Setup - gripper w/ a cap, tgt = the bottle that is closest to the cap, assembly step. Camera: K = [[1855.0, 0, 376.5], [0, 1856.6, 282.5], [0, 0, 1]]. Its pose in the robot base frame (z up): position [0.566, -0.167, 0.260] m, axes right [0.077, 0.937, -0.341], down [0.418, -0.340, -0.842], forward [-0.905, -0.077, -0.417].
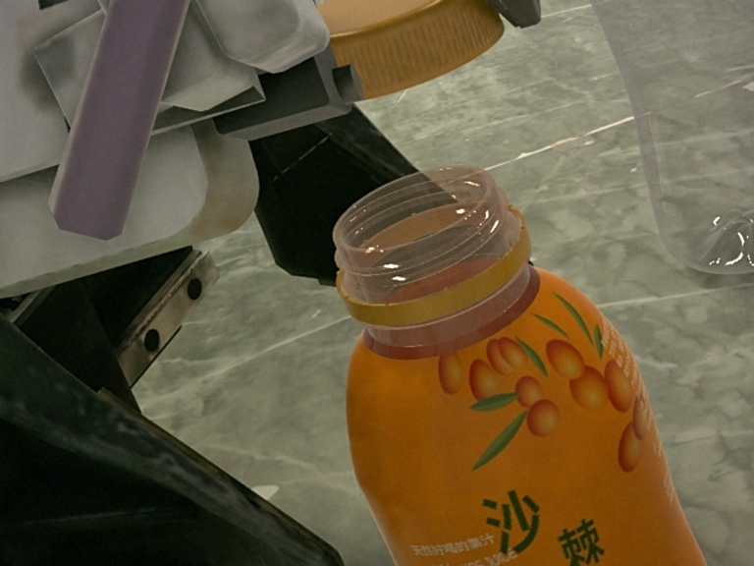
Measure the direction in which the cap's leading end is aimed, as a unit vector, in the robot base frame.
[0.08, -0.02, -1.00]
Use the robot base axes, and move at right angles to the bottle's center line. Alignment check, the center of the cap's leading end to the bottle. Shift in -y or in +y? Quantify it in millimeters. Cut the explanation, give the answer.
-y, 8.7 mm
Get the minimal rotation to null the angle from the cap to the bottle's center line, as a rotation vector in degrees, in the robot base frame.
[1, 4, 0]
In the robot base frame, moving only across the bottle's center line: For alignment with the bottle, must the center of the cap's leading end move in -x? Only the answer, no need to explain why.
yes
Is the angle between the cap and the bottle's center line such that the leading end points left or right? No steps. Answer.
left
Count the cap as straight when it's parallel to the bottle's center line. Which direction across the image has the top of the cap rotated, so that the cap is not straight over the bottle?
Right
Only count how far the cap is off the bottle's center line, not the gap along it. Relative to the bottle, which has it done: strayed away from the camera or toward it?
toward
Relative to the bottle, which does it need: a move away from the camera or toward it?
away
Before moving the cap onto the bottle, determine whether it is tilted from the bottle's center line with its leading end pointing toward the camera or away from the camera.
toward
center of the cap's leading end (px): [404, 61]
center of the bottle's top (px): [412, 207]
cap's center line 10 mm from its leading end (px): [387, 12]
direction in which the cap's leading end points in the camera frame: [0.32, 0.88, 0.35]
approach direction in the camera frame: [0.34, 0.84, 0.42]
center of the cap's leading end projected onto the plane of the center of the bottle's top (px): [454, 194]
